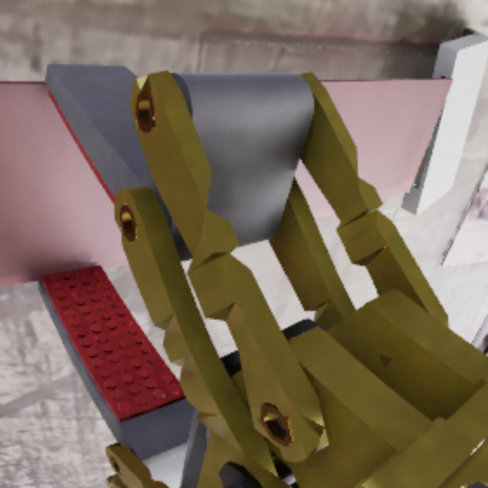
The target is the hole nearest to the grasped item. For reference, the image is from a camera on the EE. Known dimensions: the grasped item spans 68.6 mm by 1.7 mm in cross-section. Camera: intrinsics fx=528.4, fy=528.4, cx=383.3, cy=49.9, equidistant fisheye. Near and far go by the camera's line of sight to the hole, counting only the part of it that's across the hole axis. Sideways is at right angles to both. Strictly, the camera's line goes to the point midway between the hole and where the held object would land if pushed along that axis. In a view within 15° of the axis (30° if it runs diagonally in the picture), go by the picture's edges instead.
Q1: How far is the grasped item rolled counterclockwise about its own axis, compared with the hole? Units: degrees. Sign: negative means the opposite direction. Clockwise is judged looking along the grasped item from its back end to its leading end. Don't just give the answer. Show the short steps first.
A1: Across its leading end, its midline runs from [408, 190] to [453, 78]
Matched to the hole, that would run from [411, 192] to [450, 77]
So it's rolled about 4° clockwise
So: -4
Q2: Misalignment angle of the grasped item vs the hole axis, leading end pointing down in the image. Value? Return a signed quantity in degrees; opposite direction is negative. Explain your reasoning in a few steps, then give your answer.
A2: Leading end at [430, 136]
50 mm back along its center line: [370, 147]
If it were straight, that would be at [375, 168]
The difference has a component of 20.1 px up in the image
At about 2.19 px/mm, that's 20.1 / 2.19 = 9.2 mm
Its back end leans asin(9.2 / 50) = 11° that way, so its leading end points down in the image
So: 11
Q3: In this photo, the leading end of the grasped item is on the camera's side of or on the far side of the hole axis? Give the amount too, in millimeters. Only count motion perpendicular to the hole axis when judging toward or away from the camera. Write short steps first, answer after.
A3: Leading end at [430, 136], hole at [429, 135]
Gap along the axis ≈ 8.2 mm
Pushed straight in, it lands at [437, 132]
Its miss has a component of 8.7 px towards the camera
Scale that way ≈ 1.51 px/mm
Offset = 8.7 / 1.51 = 5.8 mm
So: camera's side, 5.8 mm
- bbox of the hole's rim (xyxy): [413, 75, 446, 189]
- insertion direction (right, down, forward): [0.57, -0.15, 0.81]
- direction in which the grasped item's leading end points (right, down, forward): [0.61, 0.03, 0.79]
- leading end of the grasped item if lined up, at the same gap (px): [421, 139]
